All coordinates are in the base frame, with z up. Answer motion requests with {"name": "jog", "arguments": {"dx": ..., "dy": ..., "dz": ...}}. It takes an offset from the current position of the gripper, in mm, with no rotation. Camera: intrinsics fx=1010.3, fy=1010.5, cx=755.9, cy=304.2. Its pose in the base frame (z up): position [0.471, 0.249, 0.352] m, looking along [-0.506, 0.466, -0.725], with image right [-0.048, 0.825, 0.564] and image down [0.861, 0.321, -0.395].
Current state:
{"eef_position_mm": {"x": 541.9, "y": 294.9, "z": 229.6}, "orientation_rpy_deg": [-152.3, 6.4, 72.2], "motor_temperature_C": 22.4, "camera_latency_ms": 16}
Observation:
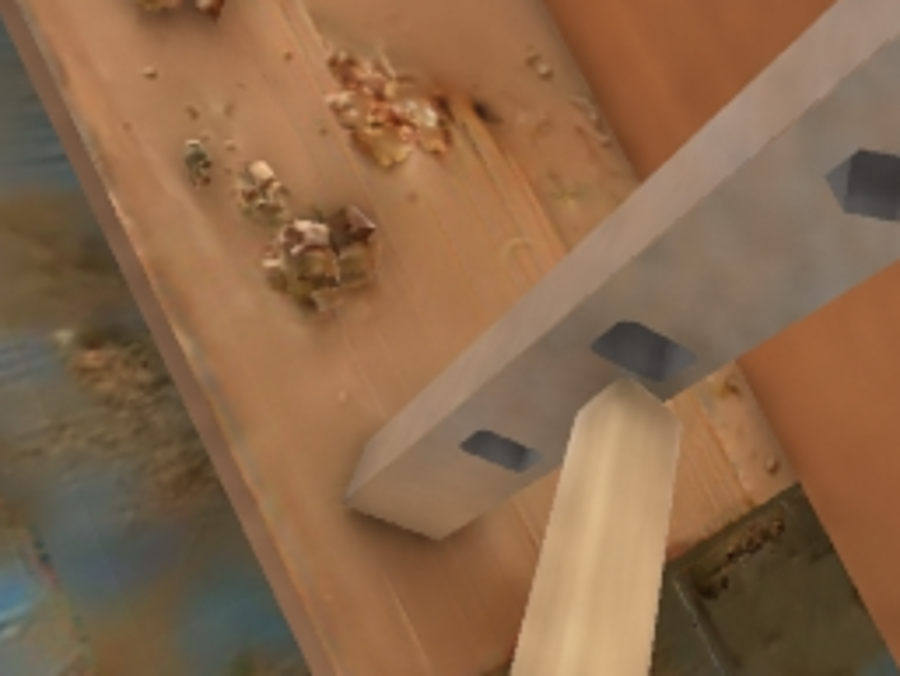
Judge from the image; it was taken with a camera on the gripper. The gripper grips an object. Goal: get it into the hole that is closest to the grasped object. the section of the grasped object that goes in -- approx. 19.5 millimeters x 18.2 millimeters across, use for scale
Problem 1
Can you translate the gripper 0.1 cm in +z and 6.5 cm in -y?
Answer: {"name": "jog", "arguments": {"dx": 0.0, "dy": -65.0, "dz": 1.0}}
